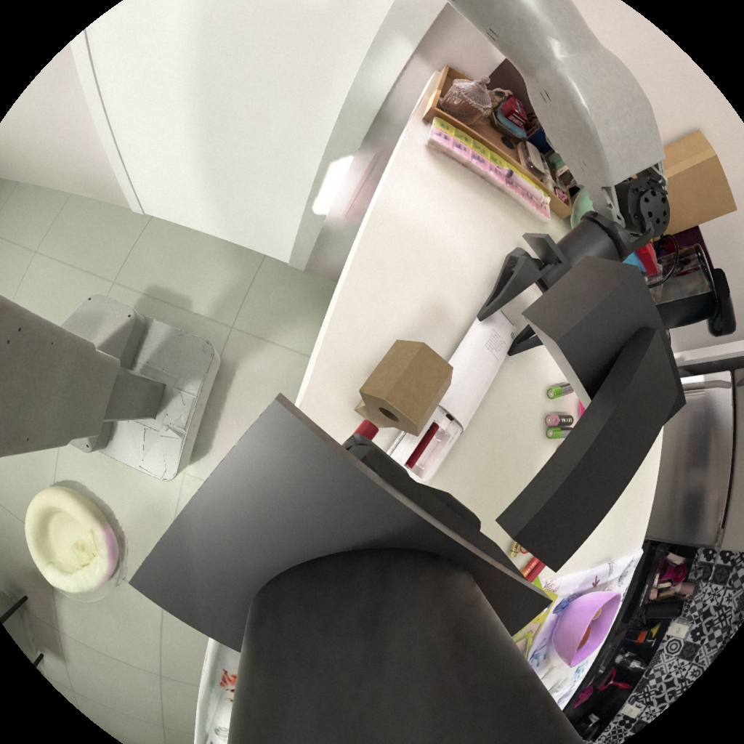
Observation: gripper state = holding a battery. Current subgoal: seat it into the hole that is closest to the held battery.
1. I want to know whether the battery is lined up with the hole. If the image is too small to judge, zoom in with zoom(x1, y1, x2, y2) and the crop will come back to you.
zoom(330, 340, 430, 440)
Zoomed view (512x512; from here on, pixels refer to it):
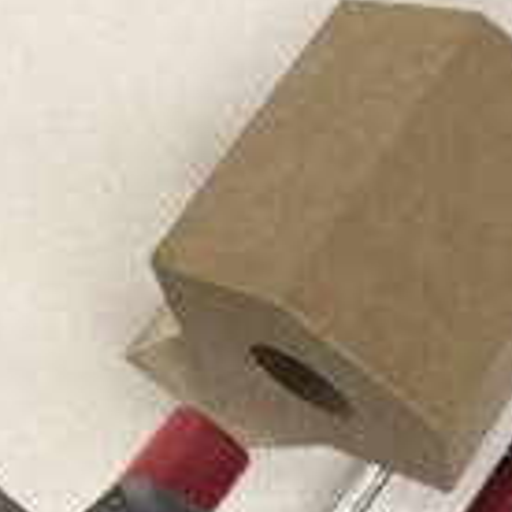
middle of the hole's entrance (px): (301, 381)
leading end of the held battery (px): (216, 429)
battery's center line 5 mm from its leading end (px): (188, 466)
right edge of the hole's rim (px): (353, 417)
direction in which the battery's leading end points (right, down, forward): [0.60, -0.74, 0.30]
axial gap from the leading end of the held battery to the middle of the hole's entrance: 15.5 mm
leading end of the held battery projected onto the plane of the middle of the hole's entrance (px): (297, 314)
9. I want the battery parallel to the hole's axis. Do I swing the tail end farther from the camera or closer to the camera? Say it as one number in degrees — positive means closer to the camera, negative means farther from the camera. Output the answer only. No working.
1
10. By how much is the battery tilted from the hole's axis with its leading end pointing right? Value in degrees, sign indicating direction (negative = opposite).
2
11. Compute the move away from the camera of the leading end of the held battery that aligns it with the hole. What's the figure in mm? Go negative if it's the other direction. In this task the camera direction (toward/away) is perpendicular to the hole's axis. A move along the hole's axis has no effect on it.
23.7
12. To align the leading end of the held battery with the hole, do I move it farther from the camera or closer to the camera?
farther
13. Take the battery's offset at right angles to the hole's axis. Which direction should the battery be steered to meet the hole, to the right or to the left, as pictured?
It should be steered to the right.
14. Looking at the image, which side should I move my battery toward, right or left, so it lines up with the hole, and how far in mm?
Right, 4.8 mm
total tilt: 2°
